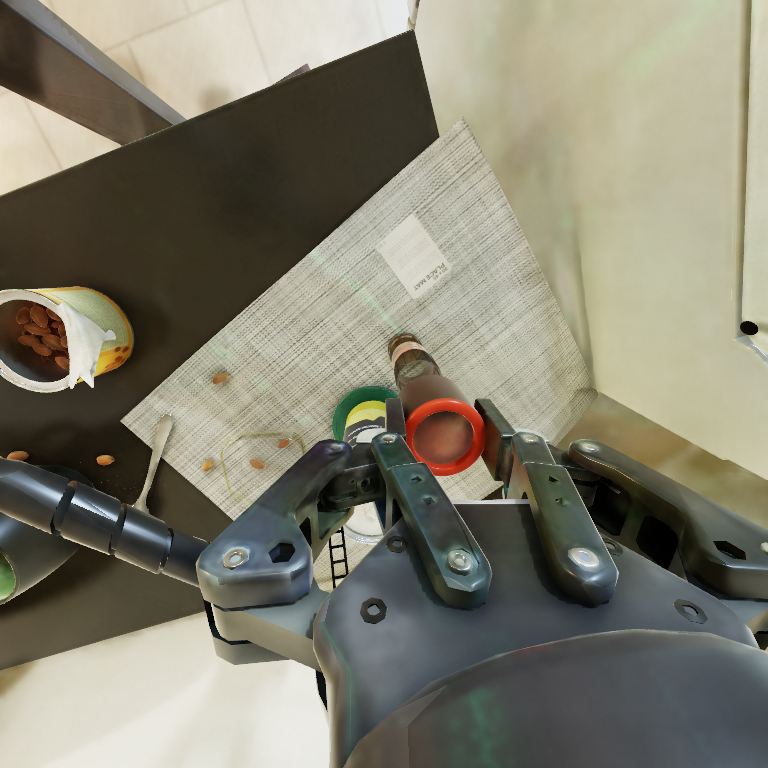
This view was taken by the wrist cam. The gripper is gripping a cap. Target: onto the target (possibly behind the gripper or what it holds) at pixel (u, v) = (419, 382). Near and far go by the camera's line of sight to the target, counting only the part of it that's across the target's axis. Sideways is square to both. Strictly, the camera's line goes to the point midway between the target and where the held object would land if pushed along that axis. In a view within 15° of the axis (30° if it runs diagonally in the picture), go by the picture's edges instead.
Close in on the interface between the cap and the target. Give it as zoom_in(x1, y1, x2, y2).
zoom_in(340, 300, 510, 470)
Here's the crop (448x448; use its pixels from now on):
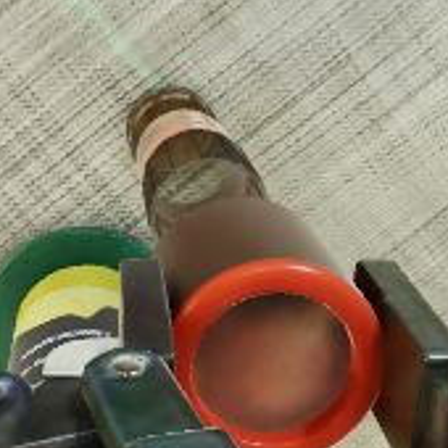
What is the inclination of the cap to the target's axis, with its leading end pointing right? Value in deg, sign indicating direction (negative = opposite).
1
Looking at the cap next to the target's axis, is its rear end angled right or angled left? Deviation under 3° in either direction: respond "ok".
ok
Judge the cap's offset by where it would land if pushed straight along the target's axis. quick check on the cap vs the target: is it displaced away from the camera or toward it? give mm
toward the camera, 4 mm
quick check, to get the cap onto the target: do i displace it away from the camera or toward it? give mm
away from the camera, 4 mm
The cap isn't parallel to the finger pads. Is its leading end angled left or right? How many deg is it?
1° right
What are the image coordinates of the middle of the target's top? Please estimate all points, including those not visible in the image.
(210, 218)
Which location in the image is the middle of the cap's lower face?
(238, 287)
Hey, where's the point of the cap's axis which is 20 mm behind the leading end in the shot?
(253, 329)
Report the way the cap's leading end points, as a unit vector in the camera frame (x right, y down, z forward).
[-0.01, -0.32, 0.95]
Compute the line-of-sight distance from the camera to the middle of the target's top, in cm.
24.4 cm
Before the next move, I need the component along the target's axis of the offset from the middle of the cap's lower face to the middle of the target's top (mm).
57
